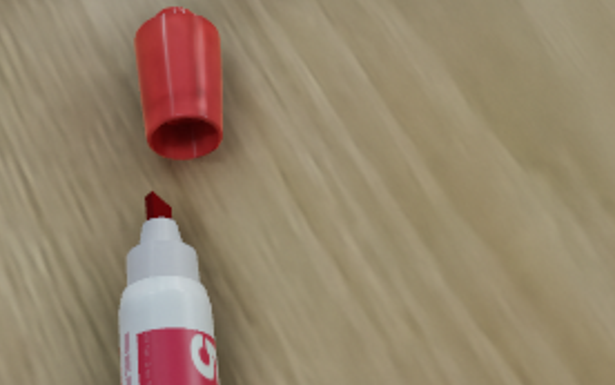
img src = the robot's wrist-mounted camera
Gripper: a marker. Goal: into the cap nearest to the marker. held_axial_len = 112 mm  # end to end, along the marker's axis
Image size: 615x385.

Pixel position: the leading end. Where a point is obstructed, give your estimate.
[154, 195]
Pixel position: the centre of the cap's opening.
[184, 138]
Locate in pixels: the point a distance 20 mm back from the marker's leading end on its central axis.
[160, 291]
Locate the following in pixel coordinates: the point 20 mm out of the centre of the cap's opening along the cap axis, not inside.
[191, 228]
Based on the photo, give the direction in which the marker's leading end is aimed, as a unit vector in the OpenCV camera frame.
[-0.10, -0.92, 0.37]
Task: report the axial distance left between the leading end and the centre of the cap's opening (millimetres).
13.7 mm
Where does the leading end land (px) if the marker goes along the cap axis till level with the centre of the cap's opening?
[150, 134]
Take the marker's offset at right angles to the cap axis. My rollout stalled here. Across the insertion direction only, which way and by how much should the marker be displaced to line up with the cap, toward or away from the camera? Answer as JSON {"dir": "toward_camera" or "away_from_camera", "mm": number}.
{"dir": "away_from_camera", "mm": 2.1}
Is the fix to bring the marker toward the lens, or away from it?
Away from the lens, 2.1 mm.
